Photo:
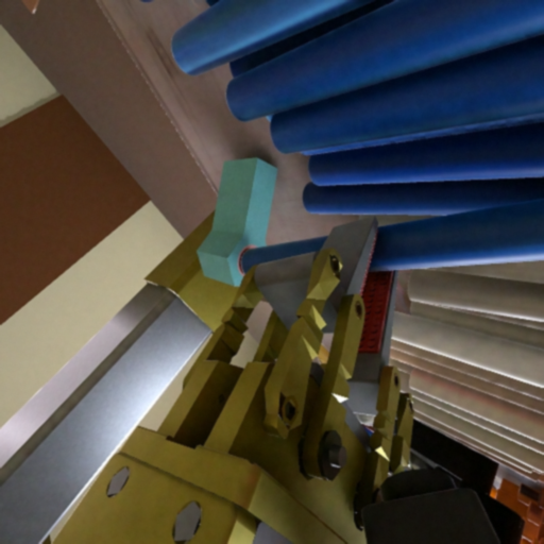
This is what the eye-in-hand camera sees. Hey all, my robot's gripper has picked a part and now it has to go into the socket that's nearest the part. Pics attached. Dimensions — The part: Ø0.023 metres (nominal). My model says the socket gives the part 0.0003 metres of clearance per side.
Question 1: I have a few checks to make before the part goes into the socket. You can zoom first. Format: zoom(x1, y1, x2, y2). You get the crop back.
zoom(200, 210, 310, 320)
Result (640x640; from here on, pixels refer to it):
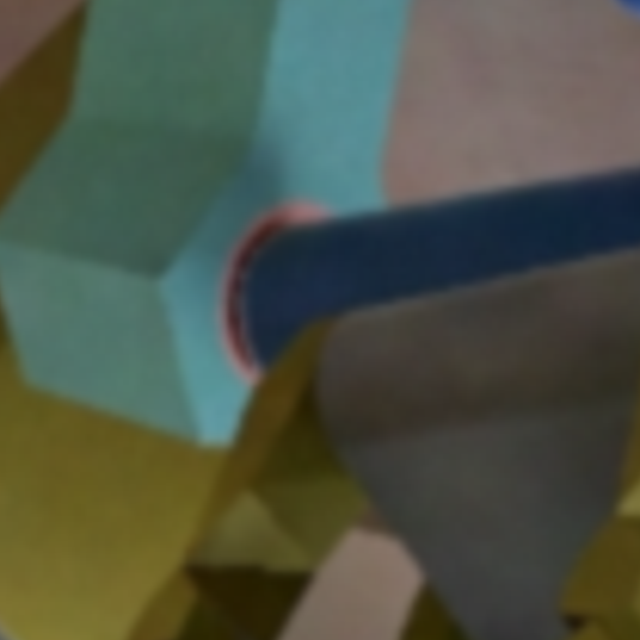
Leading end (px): [302, 313]
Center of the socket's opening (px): [293, 298]
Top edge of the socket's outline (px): [312, 213]
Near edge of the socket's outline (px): [230, 283]
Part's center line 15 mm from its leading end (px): [383, 303]
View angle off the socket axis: 44°
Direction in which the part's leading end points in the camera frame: [-0.72, 0.06, 0.69]
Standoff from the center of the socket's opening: 9.8 mm
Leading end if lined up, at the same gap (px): [343, 310]
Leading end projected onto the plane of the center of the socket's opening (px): [252, 301]
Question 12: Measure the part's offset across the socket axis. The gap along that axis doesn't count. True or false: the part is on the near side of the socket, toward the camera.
True
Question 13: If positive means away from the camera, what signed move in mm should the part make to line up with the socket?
+7.3 mm
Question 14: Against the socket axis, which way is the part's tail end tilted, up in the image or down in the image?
Up
